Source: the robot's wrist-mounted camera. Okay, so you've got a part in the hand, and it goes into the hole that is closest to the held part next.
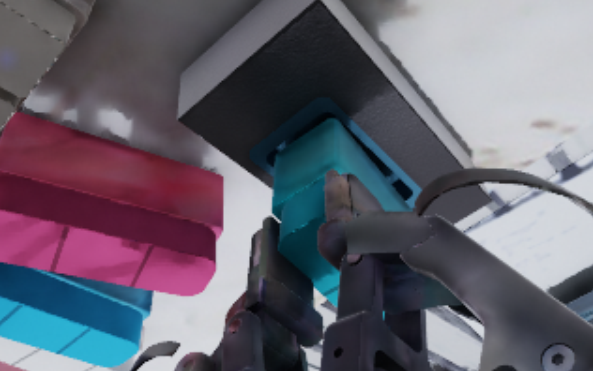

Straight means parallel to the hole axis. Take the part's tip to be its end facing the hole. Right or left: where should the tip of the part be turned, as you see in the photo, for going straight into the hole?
left
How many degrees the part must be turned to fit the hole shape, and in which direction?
3° counterclockwise
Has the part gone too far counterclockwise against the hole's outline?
No
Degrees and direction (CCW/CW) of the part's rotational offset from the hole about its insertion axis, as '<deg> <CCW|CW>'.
3 CW
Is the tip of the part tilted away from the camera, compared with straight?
Yes
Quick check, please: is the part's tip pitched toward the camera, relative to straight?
No
